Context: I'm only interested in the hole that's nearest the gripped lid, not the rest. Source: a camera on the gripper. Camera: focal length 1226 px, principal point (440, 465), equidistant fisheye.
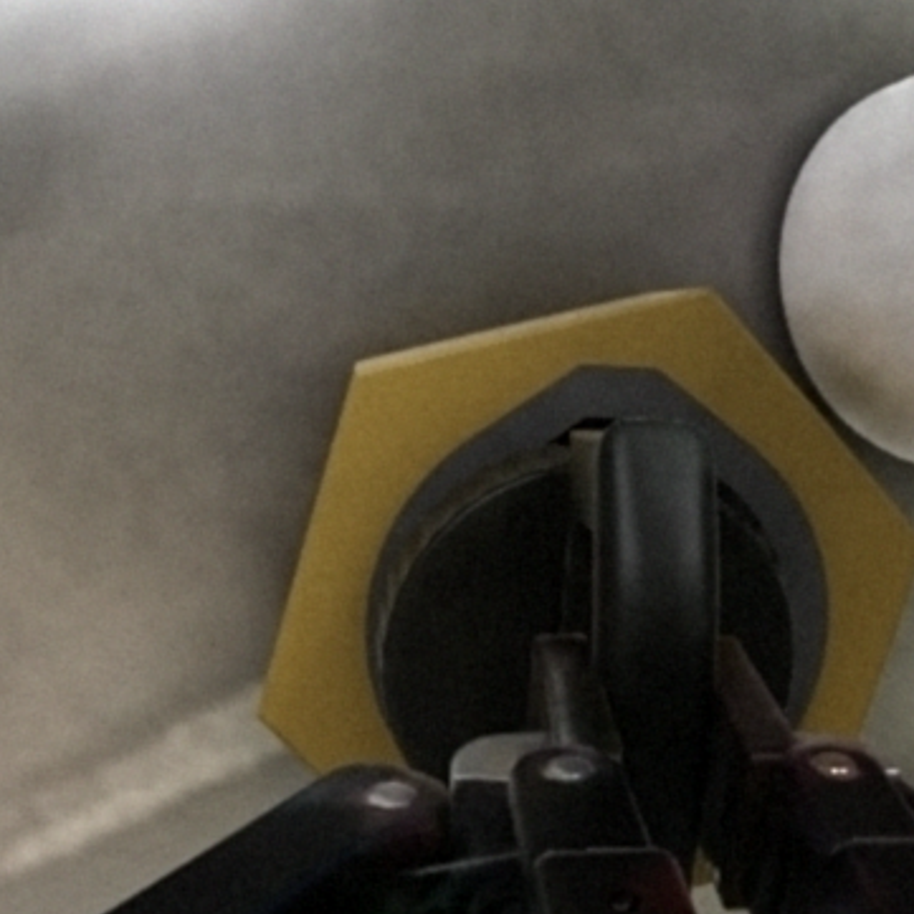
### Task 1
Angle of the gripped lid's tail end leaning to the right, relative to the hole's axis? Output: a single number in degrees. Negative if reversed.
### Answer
-1

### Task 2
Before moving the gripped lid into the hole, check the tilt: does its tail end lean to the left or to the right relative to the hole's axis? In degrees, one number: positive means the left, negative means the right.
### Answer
1

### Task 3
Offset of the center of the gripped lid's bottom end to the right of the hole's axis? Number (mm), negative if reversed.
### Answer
-6.8

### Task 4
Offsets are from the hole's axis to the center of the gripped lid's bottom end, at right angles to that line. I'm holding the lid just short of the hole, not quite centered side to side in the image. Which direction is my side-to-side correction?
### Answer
Rightward.

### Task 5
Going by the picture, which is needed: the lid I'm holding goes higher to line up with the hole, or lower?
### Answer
lower

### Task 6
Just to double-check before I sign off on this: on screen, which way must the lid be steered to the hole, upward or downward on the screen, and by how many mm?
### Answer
Downward, 1.0 mm

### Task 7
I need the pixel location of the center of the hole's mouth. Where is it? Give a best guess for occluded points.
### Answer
(604, 632)

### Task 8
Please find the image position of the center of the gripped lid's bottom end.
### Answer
(573, 637)

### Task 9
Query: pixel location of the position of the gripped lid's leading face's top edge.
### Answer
(577, 440)

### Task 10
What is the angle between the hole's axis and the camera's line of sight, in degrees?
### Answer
18

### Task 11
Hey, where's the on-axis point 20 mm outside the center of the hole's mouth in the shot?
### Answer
(627, 662)

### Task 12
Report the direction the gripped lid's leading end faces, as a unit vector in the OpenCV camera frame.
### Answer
[-0.05, -0.13, 0.99]

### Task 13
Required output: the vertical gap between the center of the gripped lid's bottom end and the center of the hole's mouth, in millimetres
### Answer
6.3
